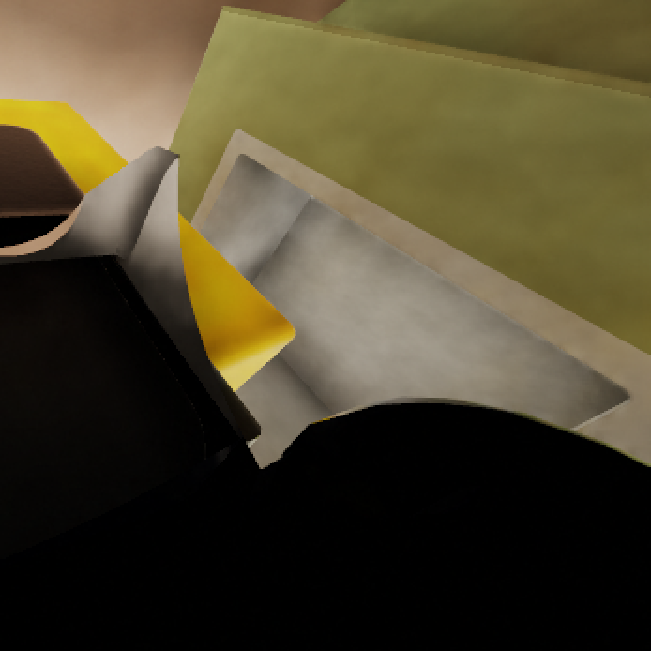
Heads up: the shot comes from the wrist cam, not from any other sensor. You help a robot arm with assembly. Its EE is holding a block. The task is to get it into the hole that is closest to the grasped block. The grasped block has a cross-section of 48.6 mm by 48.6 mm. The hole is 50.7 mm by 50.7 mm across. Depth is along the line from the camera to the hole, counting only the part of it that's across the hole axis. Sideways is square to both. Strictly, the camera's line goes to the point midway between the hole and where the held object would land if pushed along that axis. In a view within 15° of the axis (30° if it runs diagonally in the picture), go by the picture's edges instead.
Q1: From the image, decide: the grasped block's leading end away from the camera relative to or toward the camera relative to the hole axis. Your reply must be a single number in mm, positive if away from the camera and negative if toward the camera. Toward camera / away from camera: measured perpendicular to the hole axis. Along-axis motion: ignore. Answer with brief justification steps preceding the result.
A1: Leading end at (94, 292), hole at (275, 339)
Gap along the axis ≈ 31.8 mm
Pushed straight in, it lands at (233, 275)
Its miss has a component of 19.7 px away from the camera
Scale that way ≈ 4.23 px/mm
Offset = 19.7 / 4.23 = 4.7 mm
So: 4.7

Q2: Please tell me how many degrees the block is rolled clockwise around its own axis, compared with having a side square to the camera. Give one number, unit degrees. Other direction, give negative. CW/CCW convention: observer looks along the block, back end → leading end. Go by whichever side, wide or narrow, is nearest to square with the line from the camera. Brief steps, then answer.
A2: Across its leading end, its midline runs from (41, 206) to (185, 438)
Square to the camera, that would run from (62, 165) to (132, 445)
So it's rolled about 33° counterclockwise
So: -33

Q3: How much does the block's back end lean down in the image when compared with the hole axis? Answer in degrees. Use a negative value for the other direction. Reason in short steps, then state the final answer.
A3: Leading end at (94, 292)
10 mm back along its center line: (43, 304)
If it were straight, that would be at (40, 299)
The difference has a component of 6.3 px down in the image
At about 6.25 px/mm, that's 6.3 / 6.25 = 1.0 mm
Its back end leans asin(1.0 / 10) = 6° that way, so its leading end points up in the image
So: 6

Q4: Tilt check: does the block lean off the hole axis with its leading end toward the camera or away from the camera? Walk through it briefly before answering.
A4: If it were straight, the block would be seen about 64° from end-on
It's seen about 59° from end-on
Its back end leans 64 - 59 = 5° toward the camera, so its leading end points away from the camera
So: away

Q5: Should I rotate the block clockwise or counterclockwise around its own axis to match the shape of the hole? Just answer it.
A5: counterclockwise

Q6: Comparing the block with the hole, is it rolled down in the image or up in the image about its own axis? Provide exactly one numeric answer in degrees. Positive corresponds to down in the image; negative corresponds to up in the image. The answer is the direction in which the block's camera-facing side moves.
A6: 5

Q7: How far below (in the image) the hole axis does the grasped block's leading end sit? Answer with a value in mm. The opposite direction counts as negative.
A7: -12.7
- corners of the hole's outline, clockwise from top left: (240, 151), (640, 397), (316, 563), (156, 320)
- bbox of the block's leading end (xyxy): [22, 100, 305, 494]
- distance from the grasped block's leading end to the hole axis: 13.5 mm
